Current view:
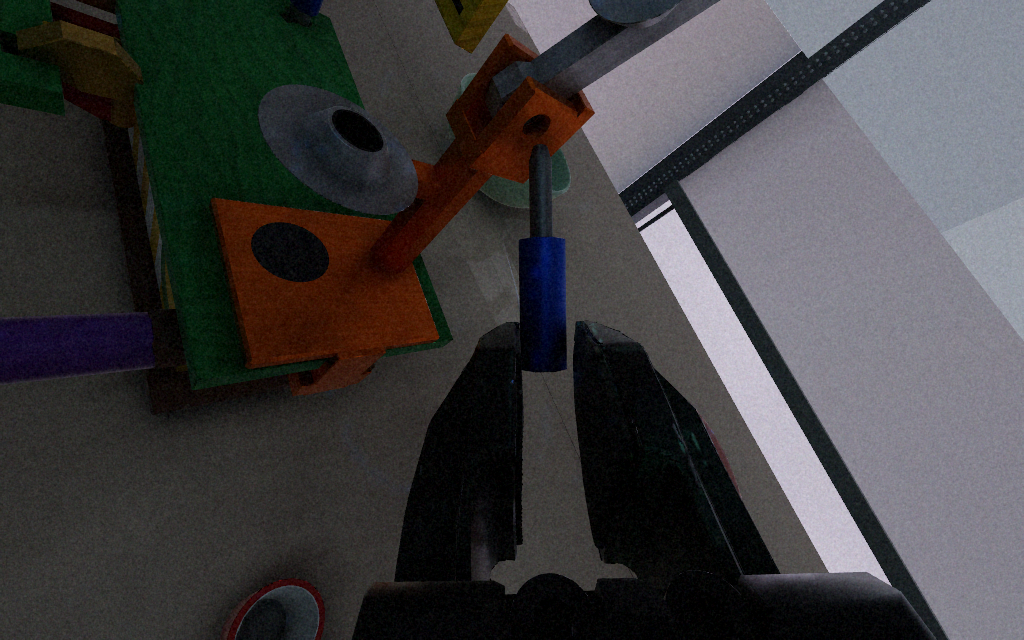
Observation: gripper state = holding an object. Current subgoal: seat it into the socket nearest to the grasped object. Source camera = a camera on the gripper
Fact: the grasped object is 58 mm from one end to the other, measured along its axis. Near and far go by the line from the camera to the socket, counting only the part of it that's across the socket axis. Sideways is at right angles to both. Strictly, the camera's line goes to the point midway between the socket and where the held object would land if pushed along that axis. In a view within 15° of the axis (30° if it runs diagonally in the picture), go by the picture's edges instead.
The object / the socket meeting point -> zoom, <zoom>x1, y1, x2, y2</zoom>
<zoom>430, 40, 650, 260</zoom>
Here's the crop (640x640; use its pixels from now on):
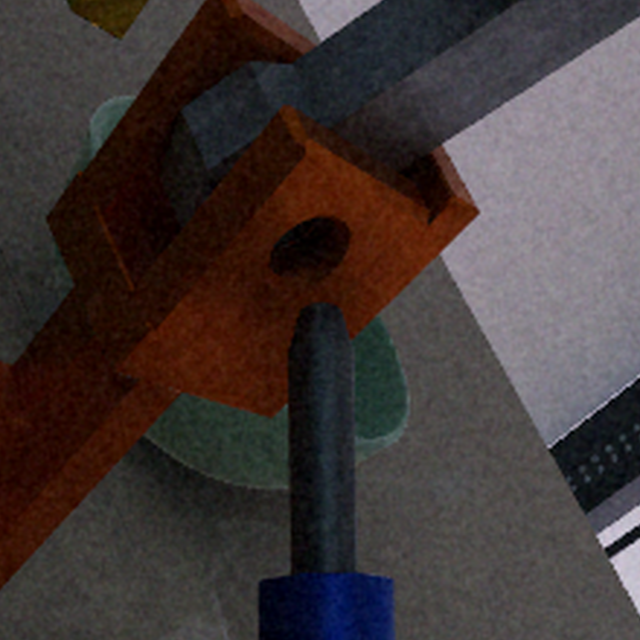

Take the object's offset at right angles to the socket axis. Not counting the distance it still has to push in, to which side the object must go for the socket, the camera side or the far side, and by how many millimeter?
To the camera side, 4 mm.

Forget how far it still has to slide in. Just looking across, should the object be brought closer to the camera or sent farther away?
closer

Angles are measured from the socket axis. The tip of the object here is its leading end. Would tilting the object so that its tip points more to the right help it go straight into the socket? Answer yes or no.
no

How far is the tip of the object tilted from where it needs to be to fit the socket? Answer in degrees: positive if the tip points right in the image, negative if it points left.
+24.7°

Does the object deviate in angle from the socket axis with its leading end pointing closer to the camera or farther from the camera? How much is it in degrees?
Closer, 9.4°

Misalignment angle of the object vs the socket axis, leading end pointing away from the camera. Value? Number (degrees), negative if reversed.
-9.4

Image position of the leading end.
[320, 308]

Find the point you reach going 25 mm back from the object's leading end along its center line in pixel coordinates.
[324, 589]

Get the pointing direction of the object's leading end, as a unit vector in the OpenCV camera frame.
[-0.02, -1.00, -0.04]

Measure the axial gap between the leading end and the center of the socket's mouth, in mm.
3 mm

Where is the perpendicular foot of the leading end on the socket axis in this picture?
[320, 280]

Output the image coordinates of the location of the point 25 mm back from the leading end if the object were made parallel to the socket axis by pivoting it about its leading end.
[434, 545]

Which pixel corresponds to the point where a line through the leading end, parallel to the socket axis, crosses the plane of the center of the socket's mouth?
[307, 282]
